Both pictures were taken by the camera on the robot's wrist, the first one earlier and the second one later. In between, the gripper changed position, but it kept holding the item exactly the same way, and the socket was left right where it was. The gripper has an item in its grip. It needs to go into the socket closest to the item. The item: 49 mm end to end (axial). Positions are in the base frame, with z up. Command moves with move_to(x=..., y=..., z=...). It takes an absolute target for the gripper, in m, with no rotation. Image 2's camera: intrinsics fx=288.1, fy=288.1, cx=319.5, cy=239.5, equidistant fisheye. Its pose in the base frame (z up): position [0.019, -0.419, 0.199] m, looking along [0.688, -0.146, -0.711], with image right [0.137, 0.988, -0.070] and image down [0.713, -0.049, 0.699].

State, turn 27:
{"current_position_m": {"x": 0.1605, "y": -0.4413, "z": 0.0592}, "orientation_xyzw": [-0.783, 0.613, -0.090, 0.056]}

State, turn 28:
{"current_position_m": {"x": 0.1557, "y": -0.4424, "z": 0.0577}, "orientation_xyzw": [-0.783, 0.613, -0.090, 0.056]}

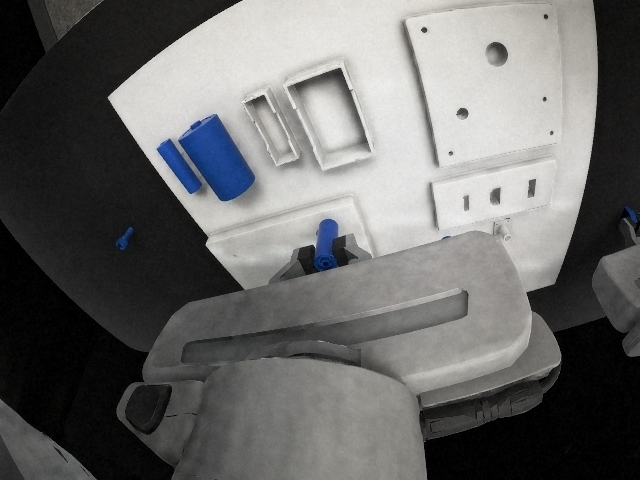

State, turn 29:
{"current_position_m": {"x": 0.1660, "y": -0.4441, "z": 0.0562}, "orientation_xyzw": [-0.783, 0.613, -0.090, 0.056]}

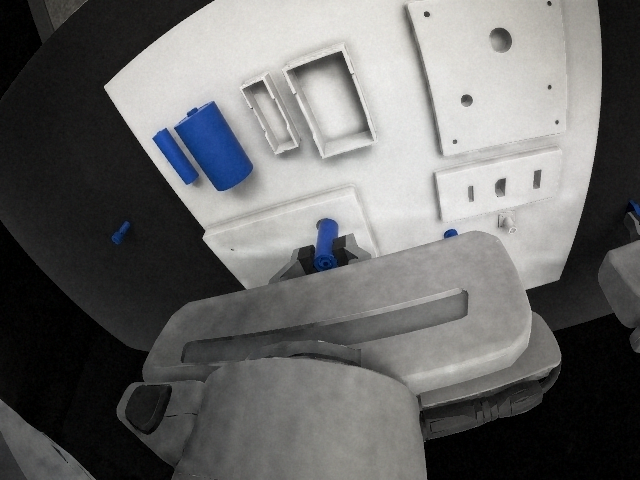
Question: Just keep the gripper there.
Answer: move_to(x=0.1660, y=-0.4441, z=0.0562)
